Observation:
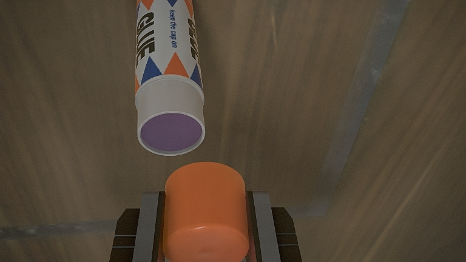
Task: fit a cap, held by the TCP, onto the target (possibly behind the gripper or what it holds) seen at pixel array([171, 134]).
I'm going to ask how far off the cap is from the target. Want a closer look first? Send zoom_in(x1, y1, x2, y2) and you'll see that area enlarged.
zoom_in(120, 22, 360, 262)
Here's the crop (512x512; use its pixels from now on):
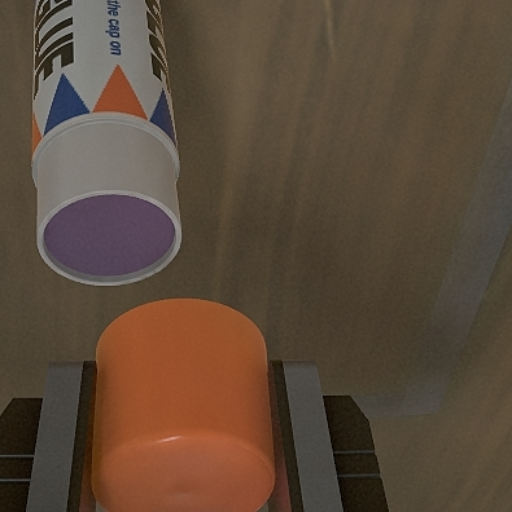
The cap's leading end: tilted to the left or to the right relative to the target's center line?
Right
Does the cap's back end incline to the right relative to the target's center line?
No
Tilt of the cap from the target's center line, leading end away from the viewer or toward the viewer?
Away
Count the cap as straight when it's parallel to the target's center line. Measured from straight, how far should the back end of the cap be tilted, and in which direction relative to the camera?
5°, away from the camera
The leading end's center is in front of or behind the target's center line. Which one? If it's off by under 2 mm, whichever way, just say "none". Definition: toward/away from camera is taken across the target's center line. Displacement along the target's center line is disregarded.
Behind
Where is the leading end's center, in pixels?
(181, 354)
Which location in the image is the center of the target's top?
(110, 241)
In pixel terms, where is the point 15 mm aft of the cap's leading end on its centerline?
(183, 432)
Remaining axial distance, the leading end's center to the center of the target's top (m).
0.0230 m
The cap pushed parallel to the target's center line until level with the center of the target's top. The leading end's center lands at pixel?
(170, 247)
